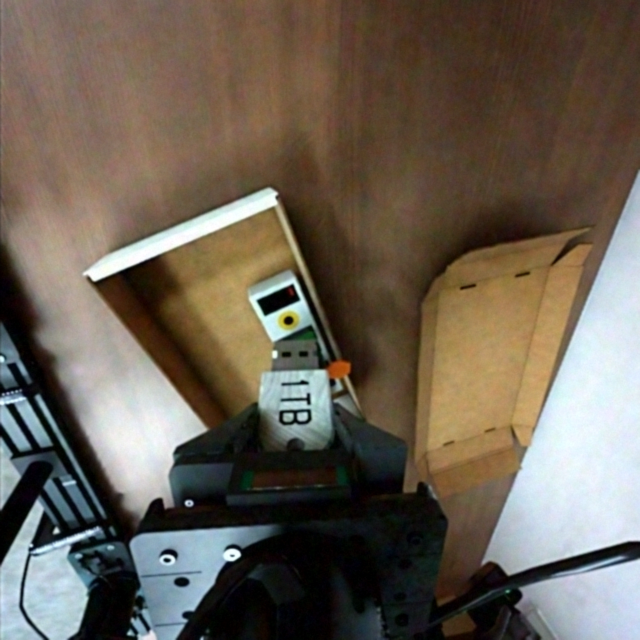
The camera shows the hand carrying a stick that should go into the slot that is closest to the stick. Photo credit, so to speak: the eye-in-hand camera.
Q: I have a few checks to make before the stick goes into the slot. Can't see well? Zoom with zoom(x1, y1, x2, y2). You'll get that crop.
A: zoom(200, 260, 420, 480)
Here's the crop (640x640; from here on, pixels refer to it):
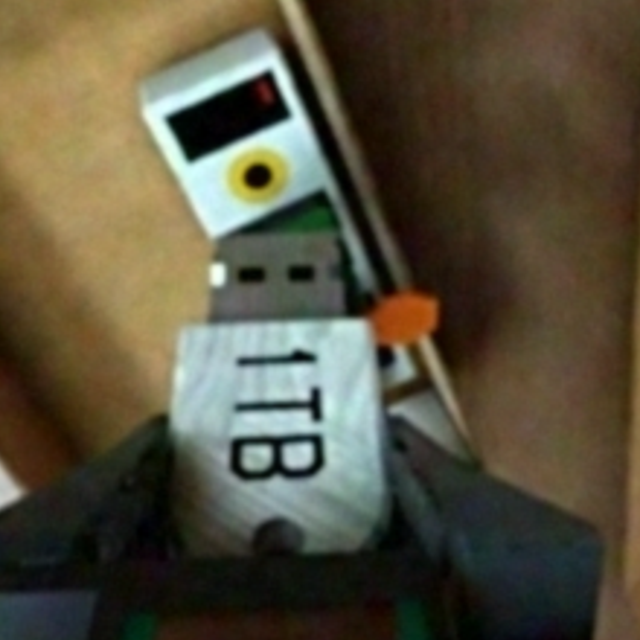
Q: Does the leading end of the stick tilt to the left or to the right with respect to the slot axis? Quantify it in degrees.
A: 12.7 degrees right
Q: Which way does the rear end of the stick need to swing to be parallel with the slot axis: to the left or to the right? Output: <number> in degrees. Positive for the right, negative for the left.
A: 12.7
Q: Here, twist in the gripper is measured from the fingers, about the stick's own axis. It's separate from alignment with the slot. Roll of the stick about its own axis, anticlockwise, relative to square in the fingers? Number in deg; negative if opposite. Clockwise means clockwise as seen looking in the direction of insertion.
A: 0.4
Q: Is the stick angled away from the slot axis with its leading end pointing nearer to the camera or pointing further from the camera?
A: Nearer
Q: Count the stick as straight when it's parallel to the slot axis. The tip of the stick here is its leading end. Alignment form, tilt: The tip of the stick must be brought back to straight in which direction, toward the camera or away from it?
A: The tip must be brought back 6.2° away from the camera.
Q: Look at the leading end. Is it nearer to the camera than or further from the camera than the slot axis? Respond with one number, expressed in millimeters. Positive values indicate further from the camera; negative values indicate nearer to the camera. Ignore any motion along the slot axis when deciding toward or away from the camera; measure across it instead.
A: 0.0
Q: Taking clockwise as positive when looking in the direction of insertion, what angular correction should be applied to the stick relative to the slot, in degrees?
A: -19.6°
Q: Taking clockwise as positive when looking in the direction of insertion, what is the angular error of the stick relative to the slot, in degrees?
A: 19.6°
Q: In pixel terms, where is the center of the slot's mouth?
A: [229, 117]
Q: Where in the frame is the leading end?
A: [276, 247]
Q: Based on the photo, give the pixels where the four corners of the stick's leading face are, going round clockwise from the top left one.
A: [215, 232], [336, 228], [336, 262], [218, 266]
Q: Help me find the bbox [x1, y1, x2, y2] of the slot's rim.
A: [169, 74, 286, 158]
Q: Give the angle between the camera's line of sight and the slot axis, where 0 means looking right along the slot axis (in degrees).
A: 24.4
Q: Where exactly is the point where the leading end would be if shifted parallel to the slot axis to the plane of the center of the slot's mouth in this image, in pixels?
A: [228, 117]
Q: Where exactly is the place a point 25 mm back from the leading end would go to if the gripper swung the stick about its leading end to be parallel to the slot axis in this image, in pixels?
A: [295, 297]
